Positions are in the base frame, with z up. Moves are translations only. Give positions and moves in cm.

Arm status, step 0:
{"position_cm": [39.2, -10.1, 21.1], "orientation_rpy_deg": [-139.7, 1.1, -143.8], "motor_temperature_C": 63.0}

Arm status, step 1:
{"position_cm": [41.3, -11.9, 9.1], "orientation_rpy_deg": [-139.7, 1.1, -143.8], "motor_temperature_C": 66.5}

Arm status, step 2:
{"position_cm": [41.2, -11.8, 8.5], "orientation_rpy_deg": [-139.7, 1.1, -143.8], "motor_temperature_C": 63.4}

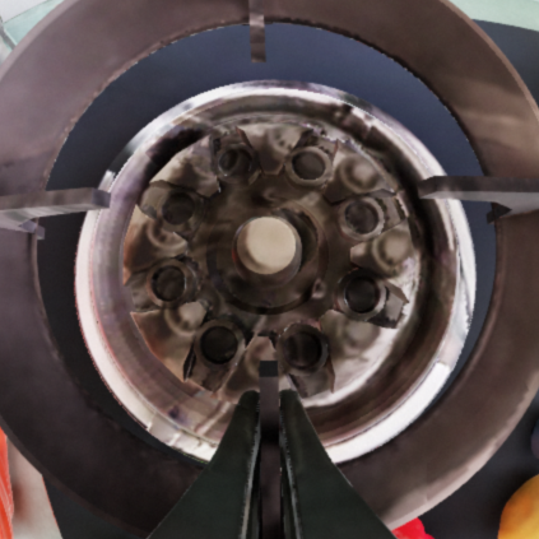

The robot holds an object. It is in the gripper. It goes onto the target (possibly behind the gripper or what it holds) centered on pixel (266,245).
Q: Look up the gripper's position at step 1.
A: [41.3, -11.9, 9.1]
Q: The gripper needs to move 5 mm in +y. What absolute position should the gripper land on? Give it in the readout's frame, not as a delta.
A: [41.2, -11.3, 8.5]
